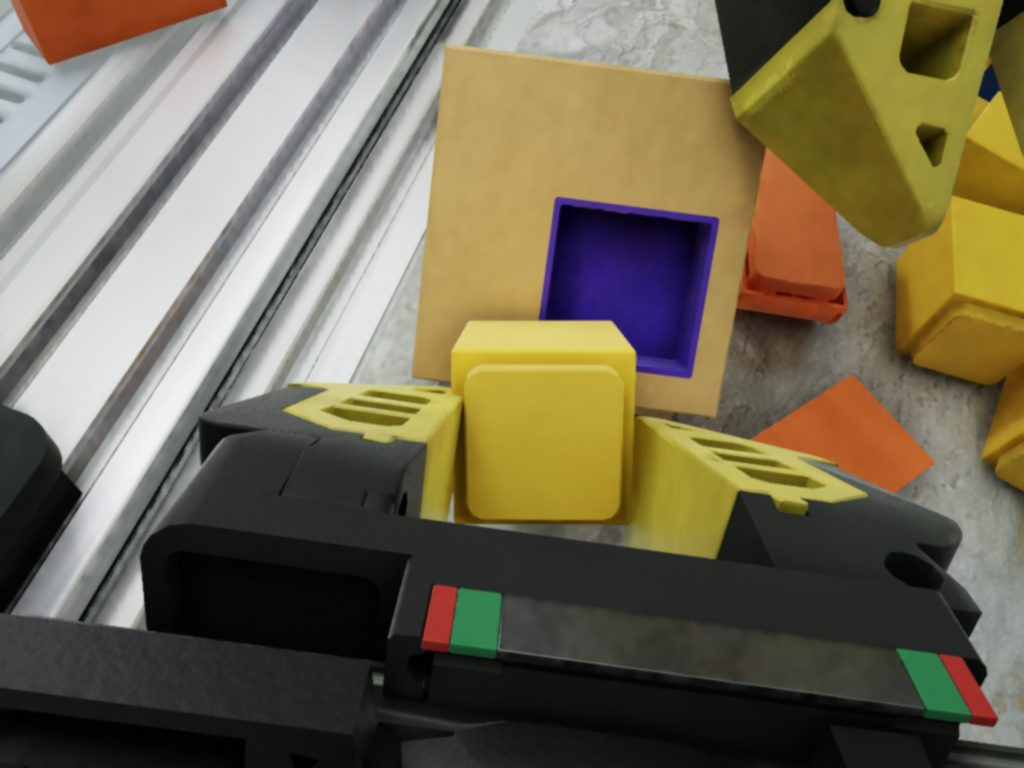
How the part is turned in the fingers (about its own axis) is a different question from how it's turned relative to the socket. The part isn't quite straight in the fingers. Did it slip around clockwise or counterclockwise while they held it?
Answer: It slipped around counterclockwise, 8 degrees.
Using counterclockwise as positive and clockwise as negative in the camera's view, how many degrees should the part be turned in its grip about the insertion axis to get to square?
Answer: -8°
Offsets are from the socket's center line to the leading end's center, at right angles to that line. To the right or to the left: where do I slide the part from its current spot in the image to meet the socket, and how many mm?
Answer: To the right, 18.3 mm
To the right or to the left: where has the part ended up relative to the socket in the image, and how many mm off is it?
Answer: To the left, 18.3 mm
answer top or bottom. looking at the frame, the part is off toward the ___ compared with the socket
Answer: bottom
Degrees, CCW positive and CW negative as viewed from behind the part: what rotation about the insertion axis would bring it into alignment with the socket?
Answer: -7°
